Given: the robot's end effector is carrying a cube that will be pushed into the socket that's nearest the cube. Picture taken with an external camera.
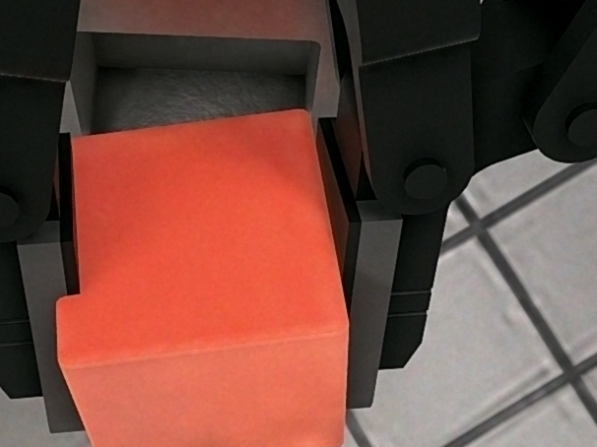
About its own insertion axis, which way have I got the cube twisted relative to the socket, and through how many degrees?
Counterclockwise, through 4.0 degrees.

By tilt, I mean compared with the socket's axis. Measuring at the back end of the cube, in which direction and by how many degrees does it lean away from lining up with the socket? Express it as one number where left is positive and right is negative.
-7.9°

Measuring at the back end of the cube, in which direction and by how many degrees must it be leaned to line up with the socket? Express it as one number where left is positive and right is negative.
+7.9°

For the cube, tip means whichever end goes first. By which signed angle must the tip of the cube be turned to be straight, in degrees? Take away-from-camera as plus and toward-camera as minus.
-10.5°

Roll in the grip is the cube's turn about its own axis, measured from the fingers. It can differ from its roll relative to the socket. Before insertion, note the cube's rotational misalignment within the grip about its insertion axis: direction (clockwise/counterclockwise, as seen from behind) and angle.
Counterclockwise, 6.1°

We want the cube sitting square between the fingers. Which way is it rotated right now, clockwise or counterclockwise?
Right now it's rotated counterclockwise, by 6.1°.
